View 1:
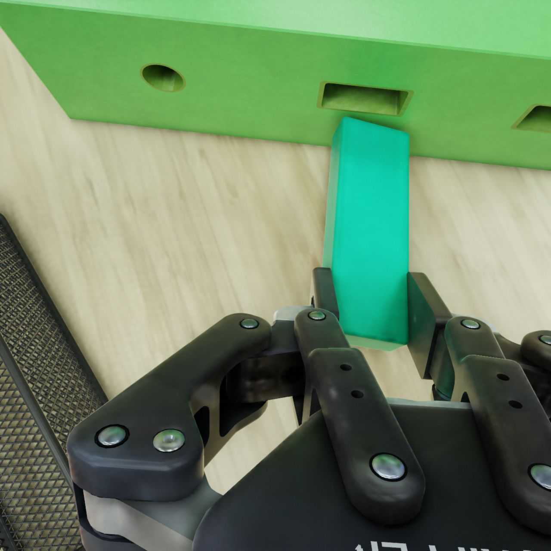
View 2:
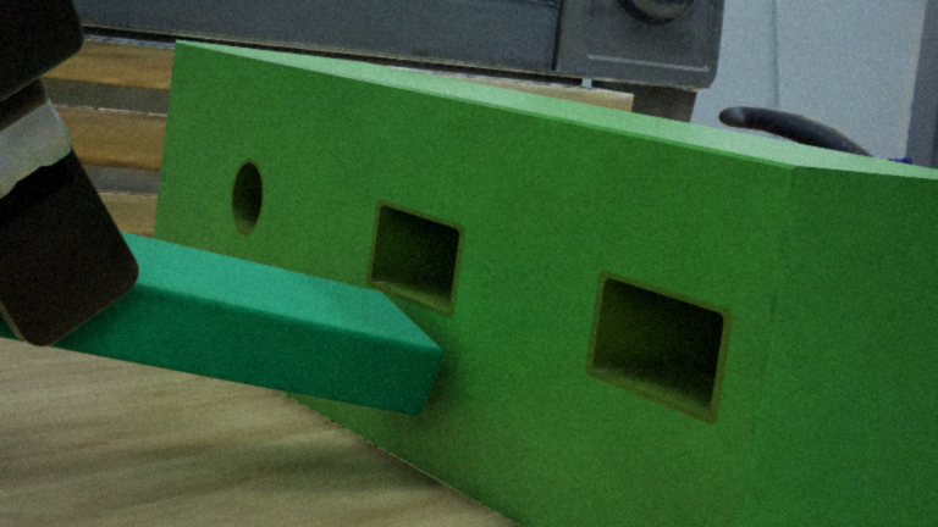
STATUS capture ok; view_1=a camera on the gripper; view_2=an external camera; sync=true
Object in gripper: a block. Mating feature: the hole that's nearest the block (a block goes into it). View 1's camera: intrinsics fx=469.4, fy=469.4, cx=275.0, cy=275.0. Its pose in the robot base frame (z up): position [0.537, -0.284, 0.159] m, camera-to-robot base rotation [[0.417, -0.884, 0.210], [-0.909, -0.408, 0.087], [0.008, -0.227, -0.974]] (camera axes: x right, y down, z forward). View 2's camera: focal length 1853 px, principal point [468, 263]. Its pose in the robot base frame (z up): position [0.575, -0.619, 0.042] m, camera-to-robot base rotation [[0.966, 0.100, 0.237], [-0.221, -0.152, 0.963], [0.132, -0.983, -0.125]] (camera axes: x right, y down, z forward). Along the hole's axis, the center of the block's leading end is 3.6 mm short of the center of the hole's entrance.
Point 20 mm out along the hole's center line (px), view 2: [321, 251]
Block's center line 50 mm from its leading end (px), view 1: [365, 239]

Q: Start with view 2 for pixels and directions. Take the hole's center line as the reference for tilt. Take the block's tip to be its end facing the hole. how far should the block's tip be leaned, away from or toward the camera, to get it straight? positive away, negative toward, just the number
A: -1.6°

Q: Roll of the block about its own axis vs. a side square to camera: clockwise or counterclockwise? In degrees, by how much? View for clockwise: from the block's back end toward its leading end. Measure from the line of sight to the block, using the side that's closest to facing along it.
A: Clockwise, 18.4°
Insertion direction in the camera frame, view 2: [0.85, 0.05, 0.53]

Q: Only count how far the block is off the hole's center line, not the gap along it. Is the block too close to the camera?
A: Yes.

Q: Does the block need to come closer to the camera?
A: No.
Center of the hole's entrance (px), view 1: [363, 99]
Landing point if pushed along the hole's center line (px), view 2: [418, 354]
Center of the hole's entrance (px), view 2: [413, 256]

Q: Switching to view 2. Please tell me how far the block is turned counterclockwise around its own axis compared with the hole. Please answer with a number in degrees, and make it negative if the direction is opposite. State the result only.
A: -11.9
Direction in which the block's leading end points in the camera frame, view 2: [0.82, 0.21, 0.54]
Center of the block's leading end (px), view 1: [370, 133]
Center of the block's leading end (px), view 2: [402, 353]

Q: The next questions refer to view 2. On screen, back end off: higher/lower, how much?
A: Higher, 9.1°
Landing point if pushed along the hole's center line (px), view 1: [370, 126]

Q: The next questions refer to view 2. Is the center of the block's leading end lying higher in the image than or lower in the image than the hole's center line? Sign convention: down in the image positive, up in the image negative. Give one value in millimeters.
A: +18.7
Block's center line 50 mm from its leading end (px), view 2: [164, 302]
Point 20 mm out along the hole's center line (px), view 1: [359, 146]

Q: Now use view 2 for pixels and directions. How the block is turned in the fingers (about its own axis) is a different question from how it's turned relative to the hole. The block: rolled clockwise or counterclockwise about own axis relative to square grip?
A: Clockwise
